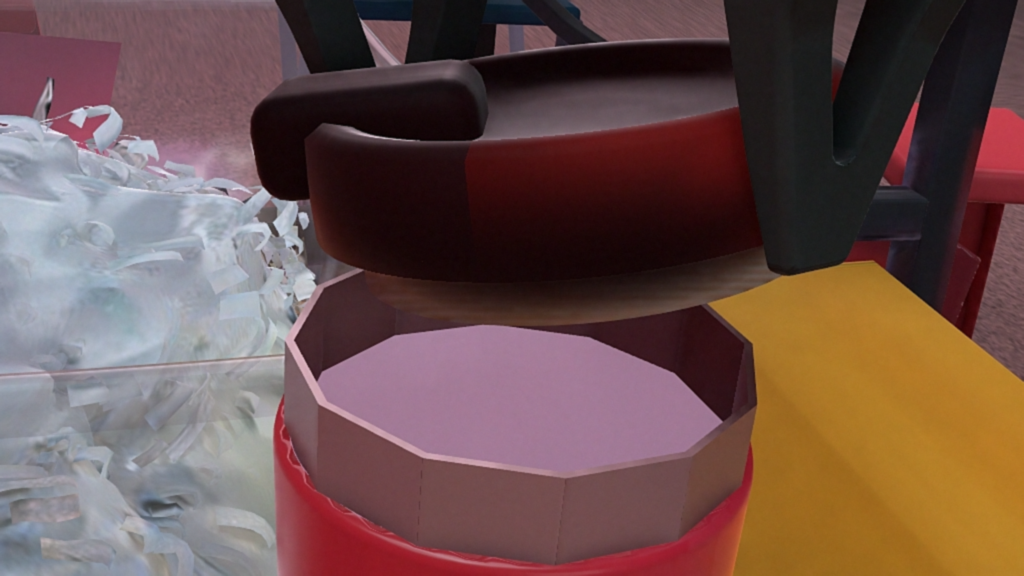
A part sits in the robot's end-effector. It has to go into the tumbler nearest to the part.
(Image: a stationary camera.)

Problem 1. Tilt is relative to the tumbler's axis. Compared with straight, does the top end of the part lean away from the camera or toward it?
away
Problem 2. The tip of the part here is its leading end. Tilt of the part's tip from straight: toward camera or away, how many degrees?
Toward, 8°
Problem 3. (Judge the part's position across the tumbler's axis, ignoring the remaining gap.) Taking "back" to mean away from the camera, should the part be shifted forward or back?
forward
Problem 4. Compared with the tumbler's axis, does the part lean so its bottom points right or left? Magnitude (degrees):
right, 12°
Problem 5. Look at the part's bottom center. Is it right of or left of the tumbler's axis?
right
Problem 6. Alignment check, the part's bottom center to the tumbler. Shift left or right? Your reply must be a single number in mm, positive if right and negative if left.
-8.8
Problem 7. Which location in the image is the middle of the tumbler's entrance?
(525, 343)
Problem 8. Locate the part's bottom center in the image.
(591, 248)
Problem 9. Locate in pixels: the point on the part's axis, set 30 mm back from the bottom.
(571, 62)
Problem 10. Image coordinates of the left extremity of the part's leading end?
(369, 268)
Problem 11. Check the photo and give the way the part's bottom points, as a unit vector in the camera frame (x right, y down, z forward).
[0.12, 0.94, 0.31]
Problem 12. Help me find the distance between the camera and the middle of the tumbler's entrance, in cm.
21.9 cm
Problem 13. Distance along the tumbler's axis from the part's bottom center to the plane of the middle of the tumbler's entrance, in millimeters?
17.3 mm
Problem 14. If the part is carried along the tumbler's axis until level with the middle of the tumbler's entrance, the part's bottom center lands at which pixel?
(579, 342)
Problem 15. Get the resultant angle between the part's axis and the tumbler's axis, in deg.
14°
